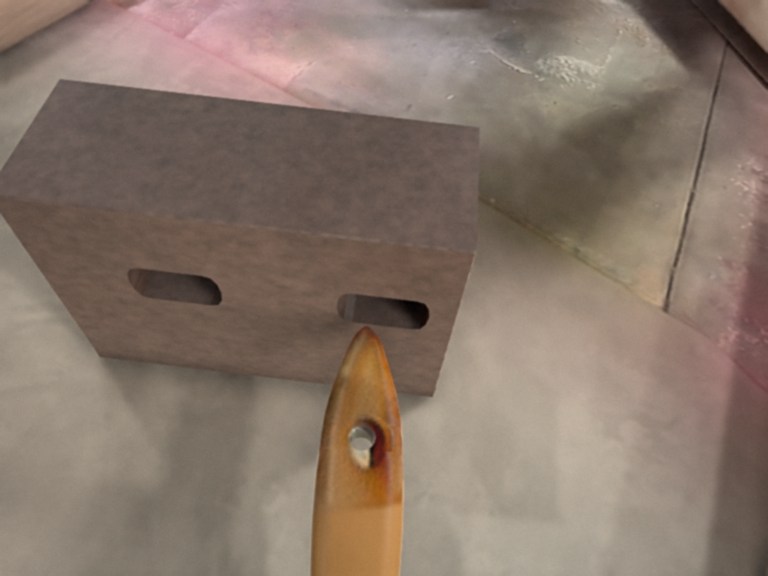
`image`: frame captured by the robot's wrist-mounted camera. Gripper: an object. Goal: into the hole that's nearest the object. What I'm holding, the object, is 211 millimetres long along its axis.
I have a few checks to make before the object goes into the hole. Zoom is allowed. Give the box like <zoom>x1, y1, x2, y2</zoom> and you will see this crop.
<zoom>200, 206, 570, 576</zoom>
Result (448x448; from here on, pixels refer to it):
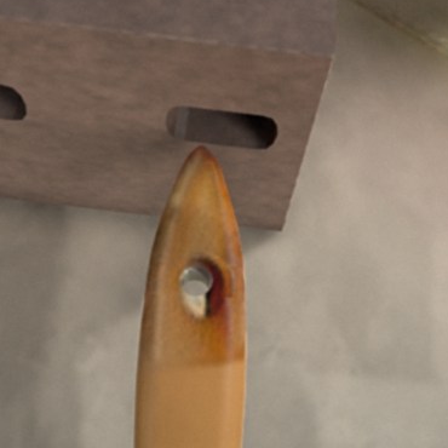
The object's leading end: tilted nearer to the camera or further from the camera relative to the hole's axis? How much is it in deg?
1° nearer
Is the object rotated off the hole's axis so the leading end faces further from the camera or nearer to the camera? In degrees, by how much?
1° nearer
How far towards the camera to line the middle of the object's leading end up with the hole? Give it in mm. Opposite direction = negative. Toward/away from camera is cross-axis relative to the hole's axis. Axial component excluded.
2.4
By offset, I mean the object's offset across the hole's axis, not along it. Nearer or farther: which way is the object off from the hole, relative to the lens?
Farther
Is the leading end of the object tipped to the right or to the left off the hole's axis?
left
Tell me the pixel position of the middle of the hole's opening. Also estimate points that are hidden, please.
[221, 128]
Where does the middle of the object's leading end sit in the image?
[202, 148]
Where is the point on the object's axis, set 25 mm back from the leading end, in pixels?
[196, 254]
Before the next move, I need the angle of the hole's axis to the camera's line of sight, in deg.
58
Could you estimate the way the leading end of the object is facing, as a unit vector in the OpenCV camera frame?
[0.03, -0.83, 0.56]
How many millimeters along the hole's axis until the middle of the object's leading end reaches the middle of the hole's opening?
4.3 mm
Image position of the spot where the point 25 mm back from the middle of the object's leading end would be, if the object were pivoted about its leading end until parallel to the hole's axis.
[187, 253]
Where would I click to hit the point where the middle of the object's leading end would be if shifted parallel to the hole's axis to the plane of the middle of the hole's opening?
[204, 132]
